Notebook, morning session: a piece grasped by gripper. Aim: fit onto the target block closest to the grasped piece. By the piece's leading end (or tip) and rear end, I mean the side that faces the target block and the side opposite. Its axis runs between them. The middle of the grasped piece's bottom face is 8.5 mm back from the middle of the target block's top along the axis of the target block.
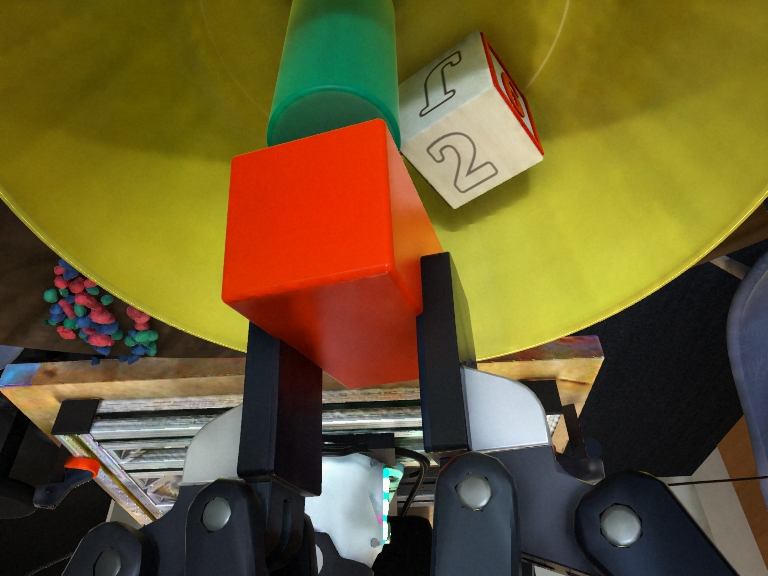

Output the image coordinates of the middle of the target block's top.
(334, 148)
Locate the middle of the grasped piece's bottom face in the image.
(359, 217)
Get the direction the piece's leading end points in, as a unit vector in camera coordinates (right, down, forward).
[-0.06, -0.91, 0.42]
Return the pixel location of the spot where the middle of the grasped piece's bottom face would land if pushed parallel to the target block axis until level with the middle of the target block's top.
(359, 191)
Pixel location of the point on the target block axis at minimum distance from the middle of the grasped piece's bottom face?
(332, 174)
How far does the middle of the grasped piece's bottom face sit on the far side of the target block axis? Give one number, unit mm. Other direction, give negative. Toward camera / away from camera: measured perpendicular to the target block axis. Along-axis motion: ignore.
11.6
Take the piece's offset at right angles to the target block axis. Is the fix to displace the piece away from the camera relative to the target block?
No
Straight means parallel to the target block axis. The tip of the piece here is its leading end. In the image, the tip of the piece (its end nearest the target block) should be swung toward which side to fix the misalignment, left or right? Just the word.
right
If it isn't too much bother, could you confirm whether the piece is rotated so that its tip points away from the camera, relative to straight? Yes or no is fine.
No
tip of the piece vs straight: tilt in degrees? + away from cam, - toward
-15°
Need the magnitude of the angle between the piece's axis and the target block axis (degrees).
15
